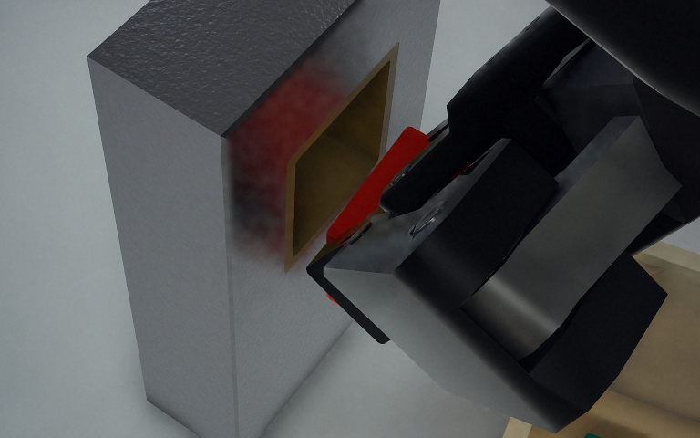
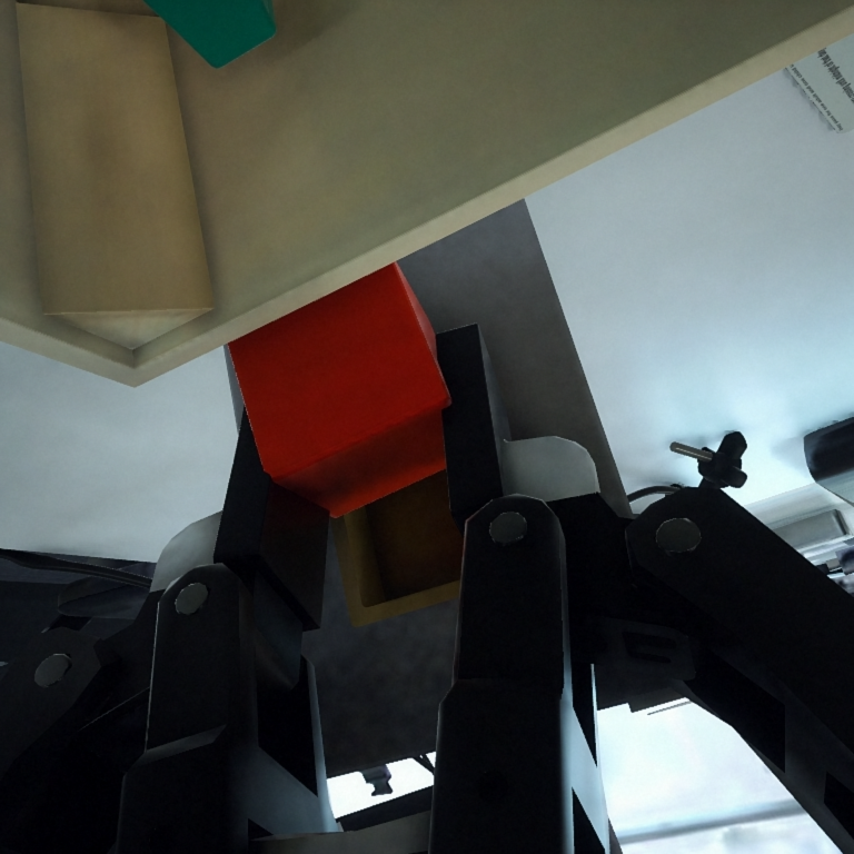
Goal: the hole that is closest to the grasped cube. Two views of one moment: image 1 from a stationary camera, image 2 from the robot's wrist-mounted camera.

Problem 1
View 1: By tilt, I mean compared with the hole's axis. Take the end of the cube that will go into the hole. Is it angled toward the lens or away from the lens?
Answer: Toward the lens
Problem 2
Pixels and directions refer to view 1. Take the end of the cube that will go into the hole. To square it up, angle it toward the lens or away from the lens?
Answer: Away from the lens
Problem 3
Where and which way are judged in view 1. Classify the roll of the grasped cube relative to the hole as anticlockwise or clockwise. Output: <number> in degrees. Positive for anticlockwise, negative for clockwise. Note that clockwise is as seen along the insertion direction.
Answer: +6.7
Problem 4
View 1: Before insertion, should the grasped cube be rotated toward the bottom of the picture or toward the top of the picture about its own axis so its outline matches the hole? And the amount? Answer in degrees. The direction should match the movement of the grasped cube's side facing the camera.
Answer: up, 6.7 deg
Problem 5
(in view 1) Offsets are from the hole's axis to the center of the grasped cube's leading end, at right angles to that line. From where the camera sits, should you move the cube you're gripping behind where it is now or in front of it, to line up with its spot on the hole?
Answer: In front
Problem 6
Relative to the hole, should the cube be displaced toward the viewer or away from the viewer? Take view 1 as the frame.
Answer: Toward the viewer
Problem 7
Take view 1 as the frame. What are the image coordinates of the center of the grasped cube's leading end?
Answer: [364, 213]
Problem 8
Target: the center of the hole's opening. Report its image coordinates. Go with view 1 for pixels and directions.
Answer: [340, 160]
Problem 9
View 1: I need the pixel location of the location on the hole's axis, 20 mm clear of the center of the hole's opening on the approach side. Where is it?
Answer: [427, 211]
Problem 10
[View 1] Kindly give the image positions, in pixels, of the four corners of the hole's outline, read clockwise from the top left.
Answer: [390, 58], [378, 161], [292, 258], [295, 160]
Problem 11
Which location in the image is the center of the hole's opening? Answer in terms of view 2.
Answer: [423, 500]
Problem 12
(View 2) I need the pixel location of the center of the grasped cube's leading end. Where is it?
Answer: [382, 415]
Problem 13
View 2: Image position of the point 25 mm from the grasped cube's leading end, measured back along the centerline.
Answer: [333, 360]
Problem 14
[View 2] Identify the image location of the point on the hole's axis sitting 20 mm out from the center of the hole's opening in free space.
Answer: [394, 473]
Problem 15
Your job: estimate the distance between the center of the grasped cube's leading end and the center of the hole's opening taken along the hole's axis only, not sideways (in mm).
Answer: 5.1 mm
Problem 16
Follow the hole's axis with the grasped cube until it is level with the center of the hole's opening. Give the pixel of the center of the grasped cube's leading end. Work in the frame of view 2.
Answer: [389, 423]
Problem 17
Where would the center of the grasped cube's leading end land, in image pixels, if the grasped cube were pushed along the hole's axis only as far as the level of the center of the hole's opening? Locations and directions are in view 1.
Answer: [344, 201]
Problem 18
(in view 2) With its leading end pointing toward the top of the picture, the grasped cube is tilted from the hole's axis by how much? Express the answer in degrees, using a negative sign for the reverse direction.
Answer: -1.7
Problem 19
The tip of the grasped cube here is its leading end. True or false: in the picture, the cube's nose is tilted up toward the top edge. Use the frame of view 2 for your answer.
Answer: False
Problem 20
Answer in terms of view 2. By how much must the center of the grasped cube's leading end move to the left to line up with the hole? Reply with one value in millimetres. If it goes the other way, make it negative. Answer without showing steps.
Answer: -6.6
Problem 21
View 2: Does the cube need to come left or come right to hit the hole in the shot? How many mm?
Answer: Right, 6.6 mm
